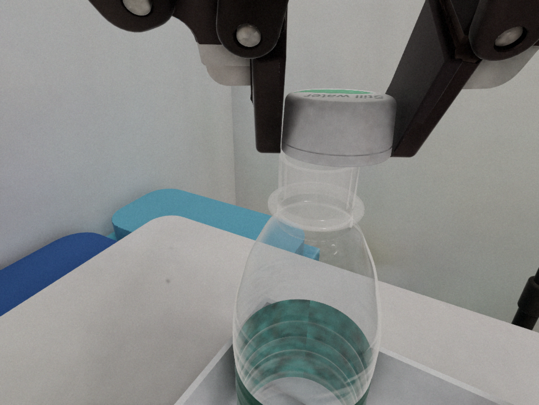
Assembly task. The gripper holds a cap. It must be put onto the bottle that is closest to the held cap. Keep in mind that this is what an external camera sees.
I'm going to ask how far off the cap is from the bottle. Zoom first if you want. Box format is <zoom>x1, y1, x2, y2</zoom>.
<zoom>270, 20, 450, 200</zoom>
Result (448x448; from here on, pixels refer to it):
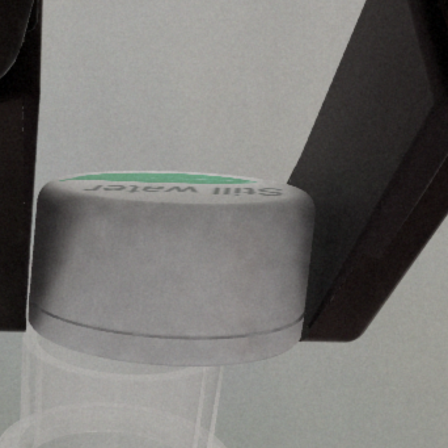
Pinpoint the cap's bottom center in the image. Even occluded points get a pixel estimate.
[161, 324]
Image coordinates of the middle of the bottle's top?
[123, 338]
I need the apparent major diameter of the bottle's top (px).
205
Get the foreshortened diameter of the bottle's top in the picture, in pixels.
75
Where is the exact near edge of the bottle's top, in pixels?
[117, 379]
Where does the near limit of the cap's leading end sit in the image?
[159, 366]
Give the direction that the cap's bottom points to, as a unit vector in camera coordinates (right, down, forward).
[-0.02, 0.91, 0.42]
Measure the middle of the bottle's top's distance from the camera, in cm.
11.1 cm
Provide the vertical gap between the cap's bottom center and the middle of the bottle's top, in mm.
2.6
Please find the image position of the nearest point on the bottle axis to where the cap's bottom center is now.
[124, 318]
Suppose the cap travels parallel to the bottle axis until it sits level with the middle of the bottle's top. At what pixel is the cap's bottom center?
[159, 343]
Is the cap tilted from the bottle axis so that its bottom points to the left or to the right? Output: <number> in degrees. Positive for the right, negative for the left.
1
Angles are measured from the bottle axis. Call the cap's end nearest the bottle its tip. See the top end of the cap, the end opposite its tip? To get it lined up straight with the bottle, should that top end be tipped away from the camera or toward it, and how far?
Toward the camera, 5 degrees.
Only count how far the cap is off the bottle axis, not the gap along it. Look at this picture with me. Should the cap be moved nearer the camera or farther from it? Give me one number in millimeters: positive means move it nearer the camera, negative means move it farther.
-1.1 mm
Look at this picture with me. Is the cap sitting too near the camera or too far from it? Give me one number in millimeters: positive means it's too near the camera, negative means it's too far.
+1.1 mm
